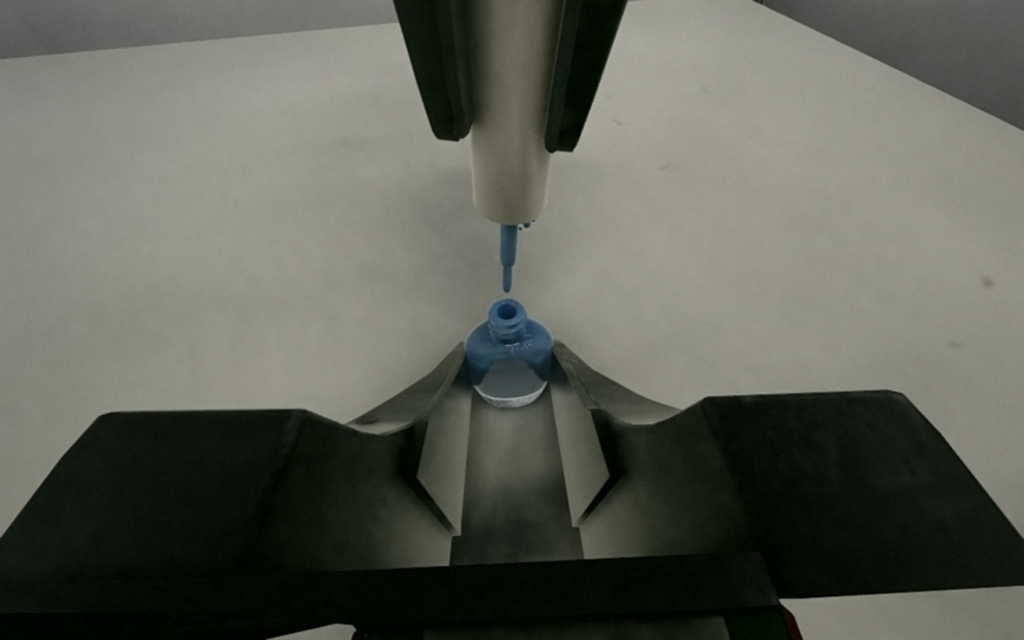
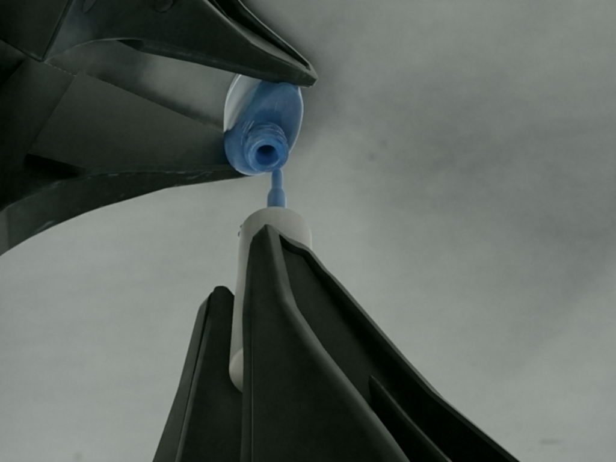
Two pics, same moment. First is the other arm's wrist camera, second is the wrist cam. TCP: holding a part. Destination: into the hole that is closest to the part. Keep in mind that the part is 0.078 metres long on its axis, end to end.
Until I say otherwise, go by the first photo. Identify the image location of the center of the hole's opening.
(506, 311)

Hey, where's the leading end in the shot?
(506, 291)

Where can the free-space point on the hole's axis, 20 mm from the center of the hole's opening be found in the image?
(505, 266)

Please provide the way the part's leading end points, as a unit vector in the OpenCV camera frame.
[-0.03, 0.54, 0.84]

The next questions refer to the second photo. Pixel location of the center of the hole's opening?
(266, 155)

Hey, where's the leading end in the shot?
(277, 170)

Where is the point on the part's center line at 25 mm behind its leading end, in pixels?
(276, 216)

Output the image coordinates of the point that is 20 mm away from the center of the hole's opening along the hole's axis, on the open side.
(269, 188)

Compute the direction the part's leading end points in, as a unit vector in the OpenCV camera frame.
[-0.03, -0.53, 0.85]

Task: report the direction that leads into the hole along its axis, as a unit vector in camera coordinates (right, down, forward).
[-0.09, -0.52, 0.85]

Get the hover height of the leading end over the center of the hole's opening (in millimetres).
5.9 mm

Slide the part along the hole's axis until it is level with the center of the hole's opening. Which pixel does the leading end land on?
(276, 161)

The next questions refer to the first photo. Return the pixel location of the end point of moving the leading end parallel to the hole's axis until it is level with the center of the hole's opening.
(507, 303)

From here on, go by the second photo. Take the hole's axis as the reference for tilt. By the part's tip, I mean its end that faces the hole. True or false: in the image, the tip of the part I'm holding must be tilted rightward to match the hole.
False

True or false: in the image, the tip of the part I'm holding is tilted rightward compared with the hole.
True

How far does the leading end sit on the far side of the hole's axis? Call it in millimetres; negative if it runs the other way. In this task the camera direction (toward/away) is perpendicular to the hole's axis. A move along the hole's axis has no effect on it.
2.0

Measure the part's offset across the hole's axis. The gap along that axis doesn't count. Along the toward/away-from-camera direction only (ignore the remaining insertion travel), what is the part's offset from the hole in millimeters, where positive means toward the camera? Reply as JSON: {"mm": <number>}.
{"mm": -2.0}

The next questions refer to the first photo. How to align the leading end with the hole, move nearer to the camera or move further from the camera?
nearer
